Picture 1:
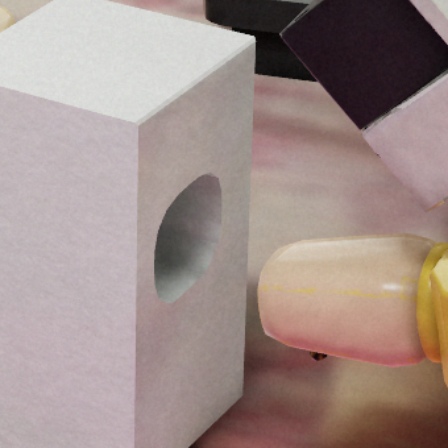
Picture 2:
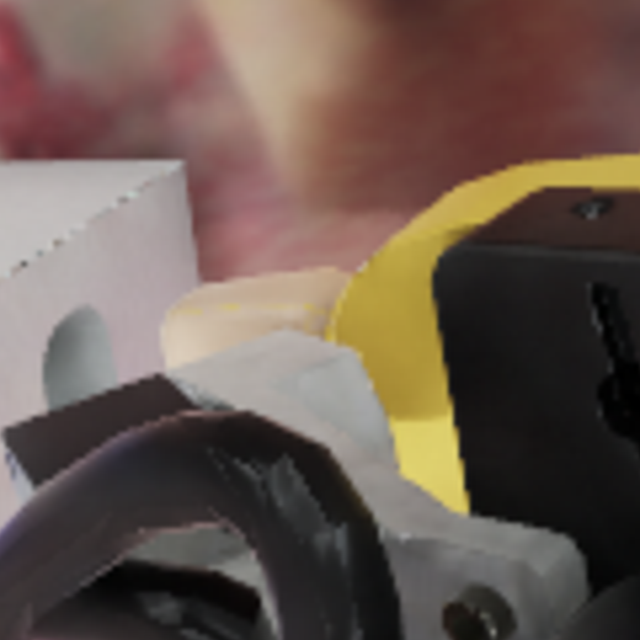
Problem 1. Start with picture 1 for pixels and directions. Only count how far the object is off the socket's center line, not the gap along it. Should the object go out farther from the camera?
No

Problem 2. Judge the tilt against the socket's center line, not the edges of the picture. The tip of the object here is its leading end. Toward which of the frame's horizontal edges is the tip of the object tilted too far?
Toward the bottom edge

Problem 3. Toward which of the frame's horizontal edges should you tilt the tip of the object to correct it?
Toward the top edge

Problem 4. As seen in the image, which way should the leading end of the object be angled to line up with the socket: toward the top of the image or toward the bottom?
top

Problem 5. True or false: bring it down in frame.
False
